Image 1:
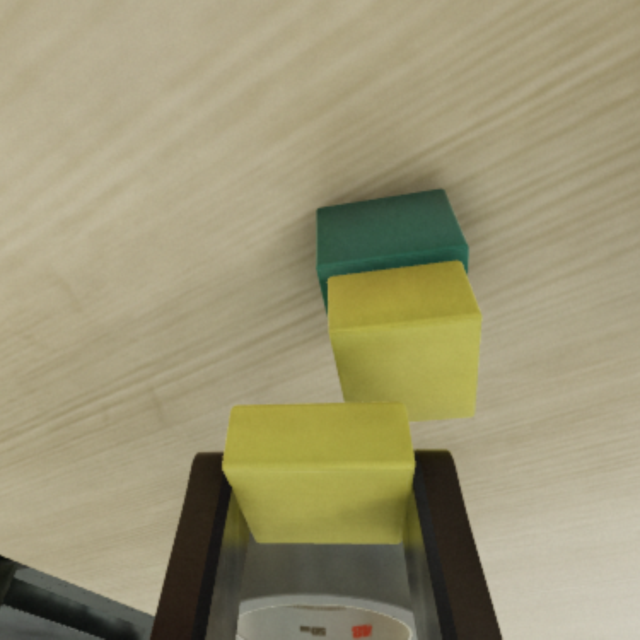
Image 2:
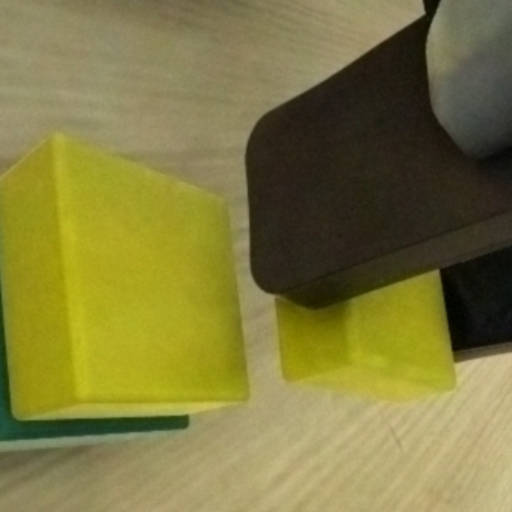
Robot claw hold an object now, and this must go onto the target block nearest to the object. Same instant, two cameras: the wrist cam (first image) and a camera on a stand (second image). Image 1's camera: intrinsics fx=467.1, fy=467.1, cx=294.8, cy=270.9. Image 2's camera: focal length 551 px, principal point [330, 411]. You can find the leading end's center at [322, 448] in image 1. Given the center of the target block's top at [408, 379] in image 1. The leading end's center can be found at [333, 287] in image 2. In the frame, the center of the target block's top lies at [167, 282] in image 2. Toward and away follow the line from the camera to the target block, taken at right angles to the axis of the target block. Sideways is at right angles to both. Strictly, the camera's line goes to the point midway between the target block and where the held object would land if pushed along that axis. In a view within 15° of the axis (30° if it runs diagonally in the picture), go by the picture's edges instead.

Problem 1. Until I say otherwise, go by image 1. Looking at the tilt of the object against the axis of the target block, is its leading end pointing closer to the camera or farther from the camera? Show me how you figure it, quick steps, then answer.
If it were straight, the object would be seen about 60° from end-on
It's seen about 64° from end-on
Its back end leans 64 - 60 = 4° farther from the camera, so its leading end points closer to the camera
Answer: Closer

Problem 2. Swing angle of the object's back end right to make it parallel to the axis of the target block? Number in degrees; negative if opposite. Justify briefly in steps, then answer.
Leading end at [322, 448]
10 mm back along its center line: [322, 506]
If it were straight, that would be at [322, 504]
The difference has a component of 0.4 px left
At about 6.0 px/mm, that's 0.4 / 6.0 = 0.1 mm
Its back end leans asin(0.1 / 10) = 1° that way, so its leading end points right
Answer: 1

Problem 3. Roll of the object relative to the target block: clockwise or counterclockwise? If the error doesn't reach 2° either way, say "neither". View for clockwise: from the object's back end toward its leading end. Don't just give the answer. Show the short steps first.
Across its leading end, its midline runs from [246, 449] to [400, 447]
Matched to the target block, that would run from [248, 453] to [400, 443]
So it's rolled about 6° clockwise
Answer: Clockwise

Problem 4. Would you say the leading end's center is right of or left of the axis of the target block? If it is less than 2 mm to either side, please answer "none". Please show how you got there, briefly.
Leading end at [322, 448], target block at [408, 379]
Gap along the axis ≈ 14.7 mm
Pushed straight on, it lands at [321, 382]
Its miss has a component of 86.4 px left
Scale that way ≈ 4.93 px/mm
Offset = 86.4 / 4.93 = 17.5 mm
Answer: Left
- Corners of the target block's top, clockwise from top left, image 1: [327, 333], [485, 315], [476, 419], [349, 429]
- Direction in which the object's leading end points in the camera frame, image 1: [0.03, -0.68, 0.73]
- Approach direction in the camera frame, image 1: [0.04, -0.64, 0.77]
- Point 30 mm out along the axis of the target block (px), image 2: [352, 201]
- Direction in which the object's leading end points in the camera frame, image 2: [-0.80, 0.20, 0.57]
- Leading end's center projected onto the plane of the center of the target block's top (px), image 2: [259, 312]

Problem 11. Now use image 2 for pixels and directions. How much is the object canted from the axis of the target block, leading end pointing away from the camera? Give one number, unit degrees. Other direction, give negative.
-2
